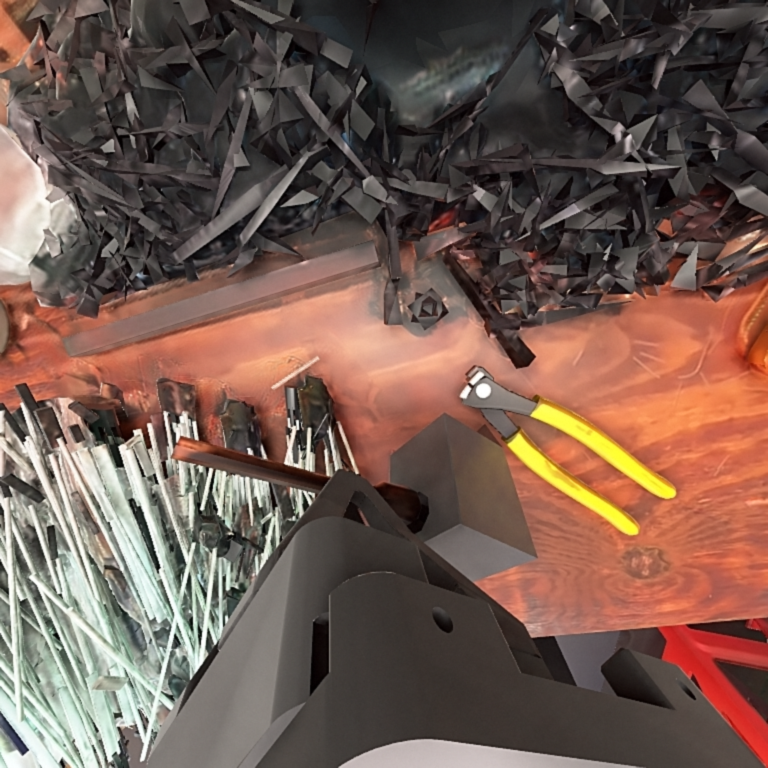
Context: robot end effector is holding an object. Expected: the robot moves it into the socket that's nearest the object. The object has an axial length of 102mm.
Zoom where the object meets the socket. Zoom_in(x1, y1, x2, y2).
zoom_in(270, 410, 450, 590)
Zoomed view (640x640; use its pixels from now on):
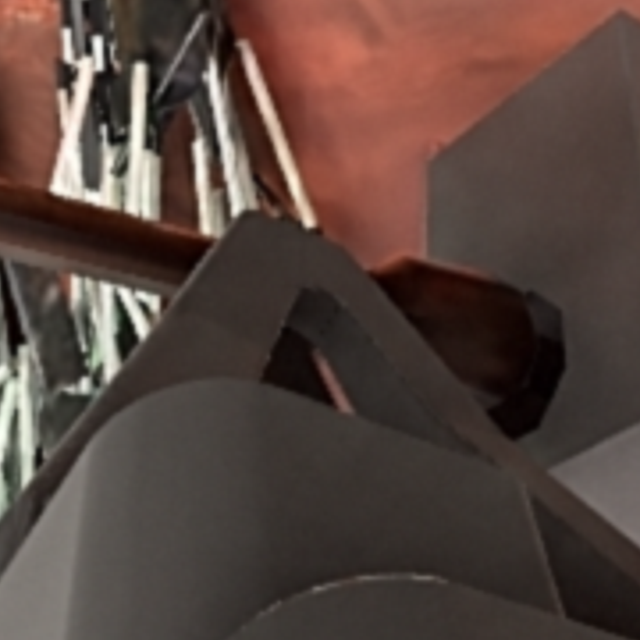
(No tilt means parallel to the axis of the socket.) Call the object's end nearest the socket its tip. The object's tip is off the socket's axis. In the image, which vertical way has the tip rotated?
Up
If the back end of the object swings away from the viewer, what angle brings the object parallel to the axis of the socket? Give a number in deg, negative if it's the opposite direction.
3
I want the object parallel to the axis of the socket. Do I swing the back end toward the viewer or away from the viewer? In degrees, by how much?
away, 3 deg
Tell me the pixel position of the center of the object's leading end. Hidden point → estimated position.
(509, 349)
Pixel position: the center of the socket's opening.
(515, 366)
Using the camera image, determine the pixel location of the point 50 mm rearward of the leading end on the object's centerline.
(171, 261)
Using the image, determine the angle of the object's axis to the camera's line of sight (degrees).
52 deg
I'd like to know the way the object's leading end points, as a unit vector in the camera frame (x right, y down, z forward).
[0.81, 0.37, 0.45]
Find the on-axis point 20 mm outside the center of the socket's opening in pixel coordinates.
(394, 314)
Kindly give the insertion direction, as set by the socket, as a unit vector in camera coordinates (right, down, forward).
[0.80, 0.48, 0.37]
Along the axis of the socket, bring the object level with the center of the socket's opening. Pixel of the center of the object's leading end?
(517, 352)
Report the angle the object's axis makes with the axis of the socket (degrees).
8 deg
